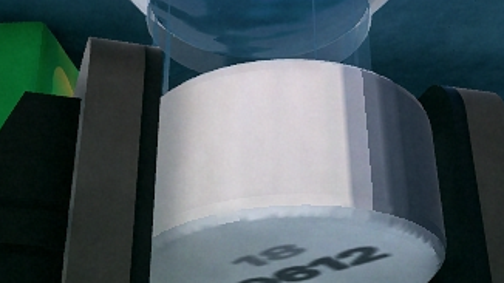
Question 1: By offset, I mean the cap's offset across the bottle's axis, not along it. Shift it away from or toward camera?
Away
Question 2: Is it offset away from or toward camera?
Toward
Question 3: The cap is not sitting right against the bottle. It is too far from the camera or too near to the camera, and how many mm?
Too near to the camera, by 2 mm.
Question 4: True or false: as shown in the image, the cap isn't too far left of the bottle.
True
